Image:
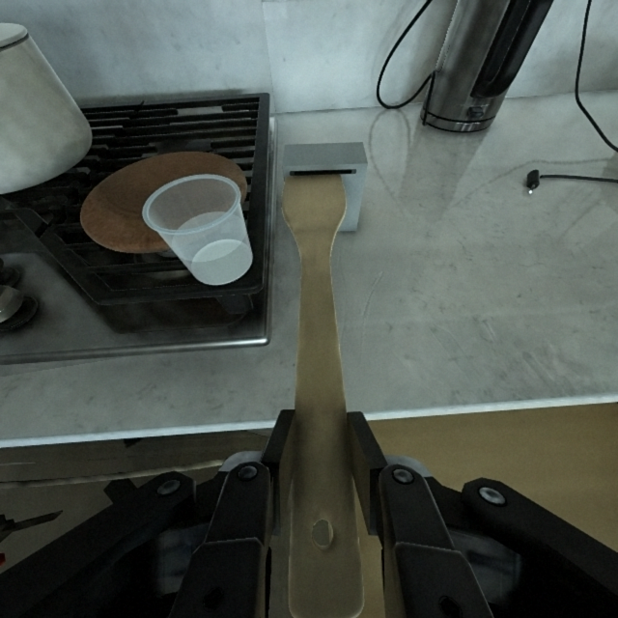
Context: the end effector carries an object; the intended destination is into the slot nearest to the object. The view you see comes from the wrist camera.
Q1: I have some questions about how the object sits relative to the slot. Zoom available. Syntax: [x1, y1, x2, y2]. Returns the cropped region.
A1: [220, 150, 440, 370]
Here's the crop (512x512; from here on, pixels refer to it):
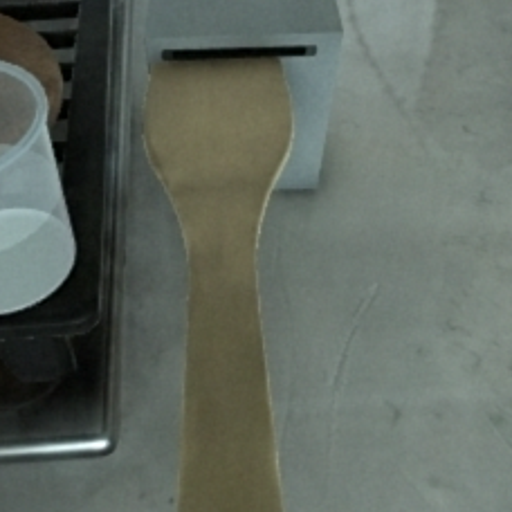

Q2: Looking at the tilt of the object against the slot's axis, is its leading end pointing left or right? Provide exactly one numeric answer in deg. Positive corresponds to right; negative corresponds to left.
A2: -1

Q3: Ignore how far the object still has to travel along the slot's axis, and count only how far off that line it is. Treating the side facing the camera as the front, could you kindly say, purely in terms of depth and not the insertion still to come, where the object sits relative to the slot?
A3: Behind it

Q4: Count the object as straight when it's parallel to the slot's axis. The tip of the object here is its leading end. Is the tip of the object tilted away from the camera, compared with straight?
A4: Yes

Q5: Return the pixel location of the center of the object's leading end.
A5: (215, 61)

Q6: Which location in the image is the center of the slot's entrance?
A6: (238, 53)

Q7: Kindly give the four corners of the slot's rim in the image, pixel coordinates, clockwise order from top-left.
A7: (170, 50), (307, 46), (305, 55), (171, 59)

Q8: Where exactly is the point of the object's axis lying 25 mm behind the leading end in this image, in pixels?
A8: (216, 88)

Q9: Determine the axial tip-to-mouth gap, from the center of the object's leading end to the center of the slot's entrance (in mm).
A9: 1 mm

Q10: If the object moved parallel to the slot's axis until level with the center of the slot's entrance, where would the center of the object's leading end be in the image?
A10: (215, 60)

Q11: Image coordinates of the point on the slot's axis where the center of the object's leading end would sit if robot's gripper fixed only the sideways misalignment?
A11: (238, 53)
